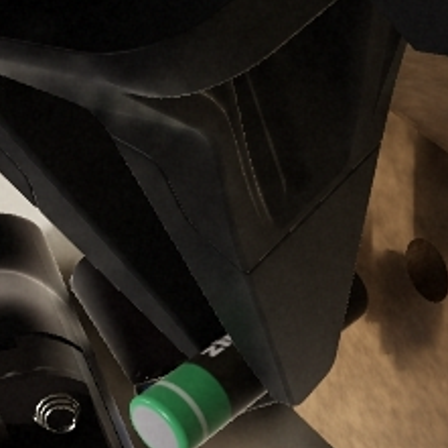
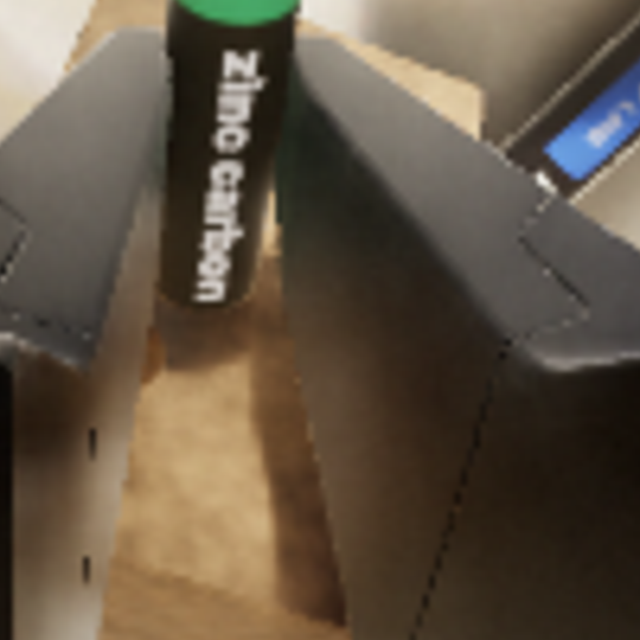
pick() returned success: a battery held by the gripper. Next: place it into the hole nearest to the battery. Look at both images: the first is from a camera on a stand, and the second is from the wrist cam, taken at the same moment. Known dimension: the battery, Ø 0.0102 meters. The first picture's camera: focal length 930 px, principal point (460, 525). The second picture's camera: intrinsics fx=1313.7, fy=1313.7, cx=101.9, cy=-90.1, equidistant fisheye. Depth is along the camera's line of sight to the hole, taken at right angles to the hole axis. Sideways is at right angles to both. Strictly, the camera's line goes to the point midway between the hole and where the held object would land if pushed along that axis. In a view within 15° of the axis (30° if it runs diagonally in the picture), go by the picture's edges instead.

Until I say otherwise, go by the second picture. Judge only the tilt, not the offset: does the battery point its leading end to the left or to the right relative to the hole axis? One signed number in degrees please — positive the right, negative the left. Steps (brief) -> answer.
Leading end at (200, 281)
30 mm back along its center line: (230, 29)
If it were straight, that would be at (327, 51)
The difference has a component of 95.5 px to the left
At about 12.78 px/mm, that's 95.5 / 12.78 = 7.5 mm
Its tail end leans asin(7.5 / 30) = 14° that way, so its leading end points to the right
Answer: 14

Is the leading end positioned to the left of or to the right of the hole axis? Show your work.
Leading end at (200, 281), hole at (110, 345)
Gap along the axis ≈ 13.0 mm
Pushed straight in, it lands at (157, 357)
Its miss has a component of 46.0 px to the right
Scale that way ≈ 10.04 px/mm
Offset = 46.0 / 10.04 = 4.6 mm
Answer: right
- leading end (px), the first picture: (349, 285)
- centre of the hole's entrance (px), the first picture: (427, 270)
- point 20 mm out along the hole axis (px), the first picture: (333, 313)
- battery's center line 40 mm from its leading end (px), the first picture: (177, 414)
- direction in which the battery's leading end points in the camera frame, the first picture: [0.53, -0.60, 0.60]
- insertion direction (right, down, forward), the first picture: [0.73, -0.47, 0.50]
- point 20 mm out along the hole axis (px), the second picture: (175, 221)
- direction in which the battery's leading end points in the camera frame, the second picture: [-0.03, 0.83, 0.55]
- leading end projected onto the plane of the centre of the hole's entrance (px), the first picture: (408, 259)
